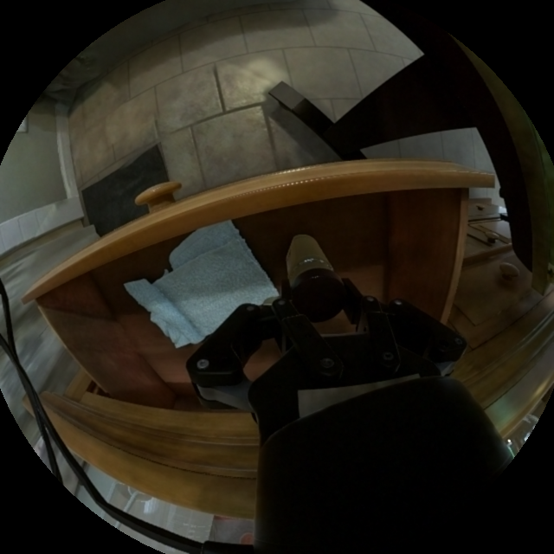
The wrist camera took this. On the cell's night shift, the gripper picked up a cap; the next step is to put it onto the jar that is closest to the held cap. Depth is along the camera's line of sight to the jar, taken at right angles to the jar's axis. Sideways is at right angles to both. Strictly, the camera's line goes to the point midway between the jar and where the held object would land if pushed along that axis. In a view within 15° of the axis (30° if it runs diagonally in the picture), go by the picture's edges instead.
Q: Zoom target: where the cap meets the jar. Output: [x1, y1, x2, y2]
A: [270, 230, 370, 330]
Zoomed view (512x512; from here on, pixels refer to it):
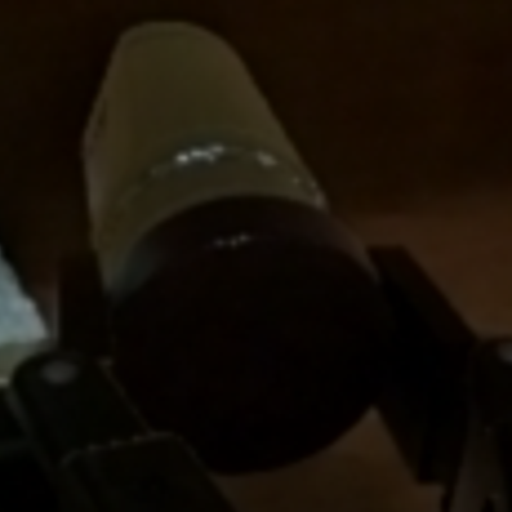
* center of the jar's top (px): (230, 293)
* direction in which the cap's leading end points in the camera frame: [0.00, -0.51, 0.86]
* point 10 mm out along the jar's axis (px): (240, 325)
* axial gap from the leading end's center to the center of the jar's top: 9 mm
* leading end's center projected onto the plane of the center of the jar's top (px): (228, 288)
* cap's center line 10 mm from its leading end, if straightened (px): (250, 355)
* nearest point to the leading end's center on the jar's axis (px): (240, 323)
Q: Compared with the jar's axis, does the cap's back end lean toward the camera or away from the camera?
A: away
